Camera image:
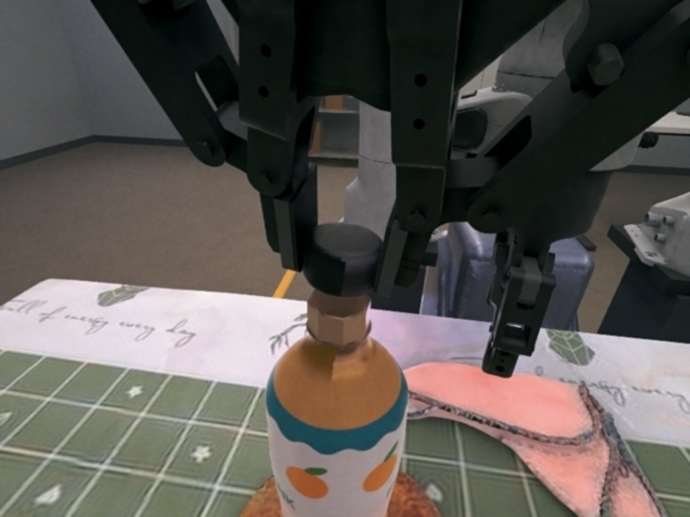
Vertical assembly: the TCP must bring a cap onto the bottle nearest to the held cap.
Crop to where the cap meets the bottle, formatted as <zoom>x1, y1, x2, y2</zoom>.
<zoom>260, 180, 400, 320</zoom>
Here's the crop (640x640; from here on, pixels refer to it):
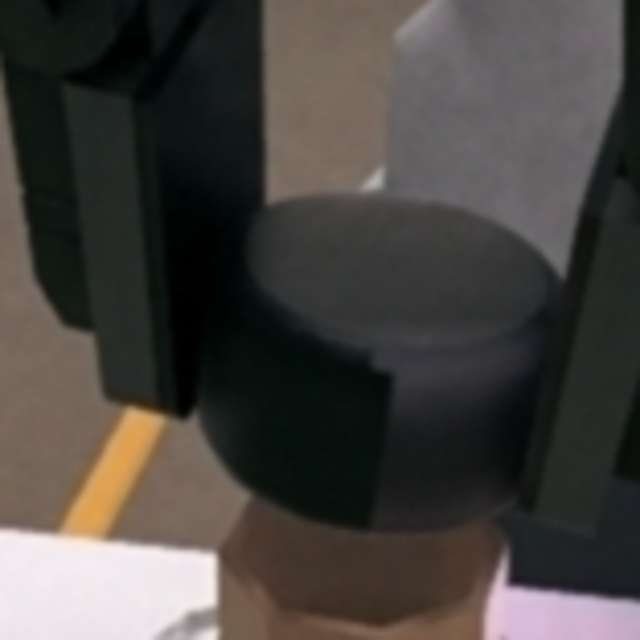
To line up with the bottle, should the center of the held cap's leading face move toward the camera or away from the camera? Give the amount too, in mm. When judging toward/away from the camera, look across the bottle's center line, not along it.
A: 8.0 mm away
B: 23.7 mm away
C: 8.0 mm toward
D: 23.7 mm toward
C
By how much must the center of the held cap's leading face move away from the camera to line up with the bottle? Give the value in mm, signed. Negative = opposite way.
-8.0
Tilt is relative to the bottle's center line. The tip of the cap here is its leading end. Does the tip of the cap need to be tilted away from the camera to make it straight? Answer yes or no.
no
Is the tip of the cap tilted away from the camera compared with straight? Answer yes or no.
yes
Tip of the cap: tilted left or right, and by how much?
Left by 6°
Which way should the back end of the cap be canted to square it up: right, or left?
It should be canted left.
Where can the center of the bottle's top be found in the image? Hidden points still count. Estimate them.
(366, 546)
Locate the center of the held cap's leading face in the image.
(368, 441)
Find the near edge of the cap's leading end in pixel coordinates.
(364, 546)
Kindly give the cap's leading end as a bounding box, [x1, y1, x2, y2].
[198, 349, 535, 547]
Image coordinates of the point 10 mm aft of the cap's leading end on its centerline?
(383, 343)
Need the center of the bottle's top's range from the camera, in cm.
14.5 cm
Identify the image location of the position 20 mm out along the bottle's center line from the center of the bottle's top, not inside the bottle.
(371, 336)
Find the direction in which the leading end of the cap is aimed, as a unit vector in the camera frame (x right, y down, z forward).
[-0.14, 0.84, 0.52]
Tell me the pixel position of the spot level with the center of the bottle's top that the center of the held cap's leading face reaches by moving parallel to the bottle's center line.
(366, 493)
